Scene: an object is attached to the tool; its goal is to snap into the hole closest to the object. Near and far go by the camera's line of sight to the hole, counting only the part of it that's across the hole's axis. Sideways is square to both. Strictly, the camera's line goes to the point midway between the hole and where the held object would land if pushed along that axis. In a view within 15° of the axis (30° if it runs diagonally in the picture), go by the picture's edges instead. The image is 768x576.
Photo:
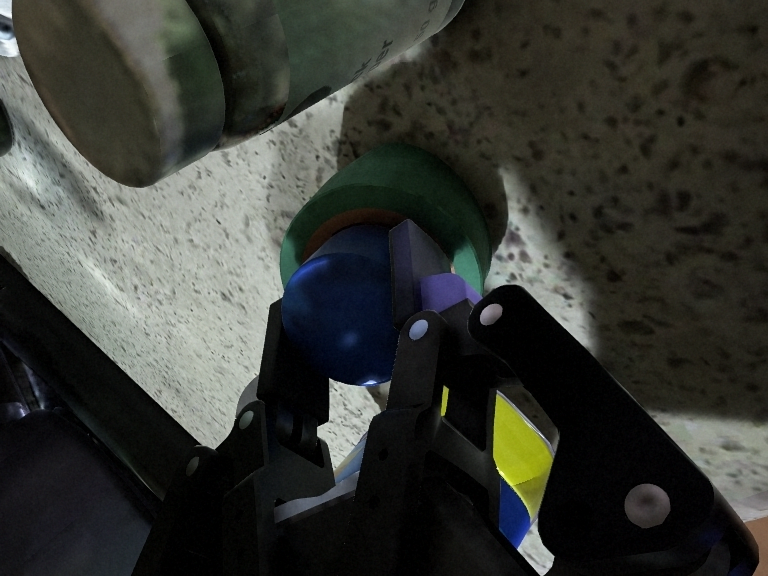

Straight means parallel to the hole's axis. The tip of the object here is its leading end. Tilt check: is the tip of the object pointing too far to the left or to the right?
right
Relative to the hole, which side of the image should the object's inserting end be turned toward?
Left
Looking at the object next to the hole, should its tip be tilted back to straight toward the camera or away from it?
Its tip should be tilted back toward the camera.
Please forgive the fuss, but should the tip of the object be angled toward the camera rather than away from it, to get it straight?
Yes
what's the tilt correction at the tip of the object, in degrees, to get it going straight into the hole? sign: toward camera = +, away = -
+4°
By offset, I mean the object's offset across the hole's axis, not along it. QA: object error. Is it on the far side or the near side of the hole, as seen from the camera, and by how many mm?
Near side, 0.7 mm
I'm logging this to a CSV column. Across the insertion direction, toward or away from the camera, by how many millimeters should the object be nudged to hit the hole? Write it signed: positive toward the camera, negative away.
-0.7
